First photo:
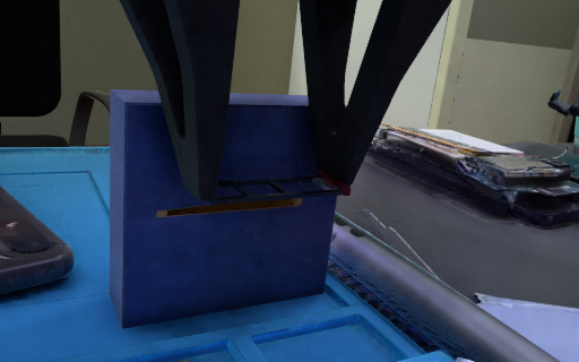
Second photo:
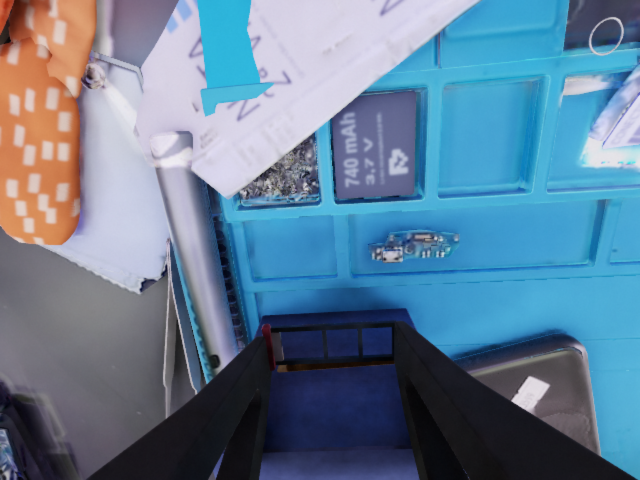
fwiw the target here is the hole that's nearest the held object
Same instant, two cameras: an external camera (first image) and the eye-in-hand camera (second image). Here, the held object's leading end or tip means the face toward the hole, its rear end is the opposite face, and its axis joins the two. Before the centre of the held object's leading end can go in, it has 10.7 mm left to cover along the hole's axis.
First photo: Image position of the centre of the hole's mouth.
(234, 205)
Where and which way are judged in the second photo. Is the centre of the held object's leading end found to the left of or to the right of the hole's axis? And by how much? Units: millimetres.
3.3 mm left
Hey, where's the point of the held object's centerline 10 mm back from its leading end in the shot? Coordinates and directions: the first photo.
(276, 188)
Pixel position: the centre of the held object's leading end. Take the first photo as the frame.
(261, 177)
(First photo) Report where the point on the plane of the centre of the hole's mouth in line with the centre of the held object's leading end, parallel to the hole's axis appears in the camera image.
(246, 166)
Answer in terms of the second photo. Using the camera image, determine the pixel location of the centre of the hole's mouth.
(341, 365)
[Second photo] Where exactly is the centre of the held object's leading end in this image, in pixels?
(331, 366)
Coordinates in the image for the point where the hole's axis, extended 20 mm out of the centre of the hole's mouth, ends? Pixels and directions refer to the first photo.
(261, 229)
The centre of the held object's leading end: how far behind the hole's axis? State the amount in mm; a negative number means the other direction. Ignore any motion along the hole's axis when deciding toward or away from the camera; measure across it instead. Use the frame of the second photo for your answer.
-12.1
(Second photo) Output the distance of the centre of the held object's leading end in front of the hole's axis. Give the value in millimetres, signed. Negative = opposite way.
12.1
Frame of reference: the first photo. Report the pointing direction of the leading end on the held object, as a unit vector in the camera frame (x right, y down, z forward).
[-0.46, -0.31, 0.83]
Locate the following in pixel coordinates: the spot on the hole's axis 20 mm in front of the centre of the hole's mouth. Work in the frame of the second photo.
(338, 319)
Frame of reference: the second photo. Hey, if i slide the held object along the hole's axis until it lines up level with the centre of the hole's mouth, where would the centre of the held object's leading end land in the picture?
(334, 392)
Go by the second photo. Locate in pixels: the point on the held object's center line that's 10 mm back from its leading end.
(329, 340)
